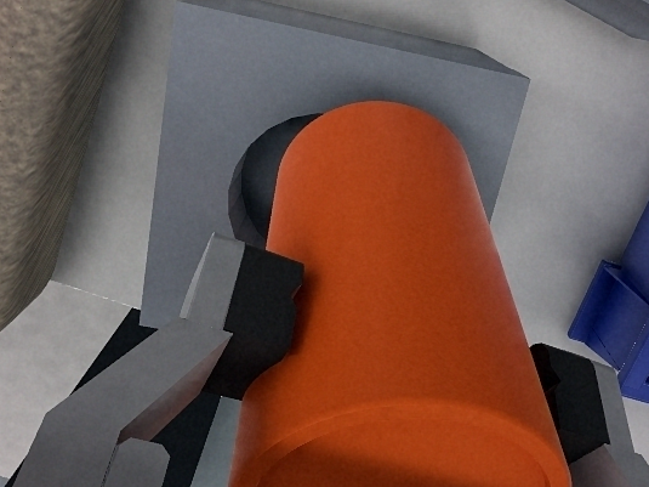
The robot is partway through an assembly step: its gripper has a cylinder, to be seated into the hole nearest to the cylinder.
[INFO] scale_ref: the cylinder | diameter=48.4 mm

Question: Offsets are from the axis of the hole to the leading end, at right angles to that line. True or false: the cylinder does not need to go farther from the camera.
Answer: False
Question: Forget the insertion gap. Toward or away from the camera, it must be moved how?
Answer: Away from the camera
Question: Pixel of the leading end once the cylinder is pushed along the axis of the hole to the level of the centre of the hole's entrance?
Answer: (374, 173)
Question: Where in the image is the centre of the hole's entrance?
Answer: (324, 208)
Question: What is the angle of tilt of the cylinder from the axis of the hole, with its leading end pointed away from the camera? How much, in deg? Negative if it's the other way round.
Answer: -14
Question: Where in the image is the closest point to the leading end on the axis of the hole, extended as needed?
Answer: (321, 226)
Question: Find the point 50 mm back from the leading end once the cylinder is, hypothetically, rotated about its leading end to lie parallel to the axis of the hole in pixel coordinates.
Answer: (379, 272)
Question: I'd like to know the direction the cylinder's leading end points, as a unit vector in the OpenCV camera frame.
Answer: [-0.06, -0.55, 0.84]
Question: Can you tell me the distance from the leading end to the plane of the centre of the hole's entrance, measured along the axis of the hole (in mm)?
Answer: 13.6 mm
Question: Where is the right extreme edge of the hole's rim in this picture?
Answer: (420, 215)
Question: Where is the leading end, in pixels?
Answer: (374, 188)
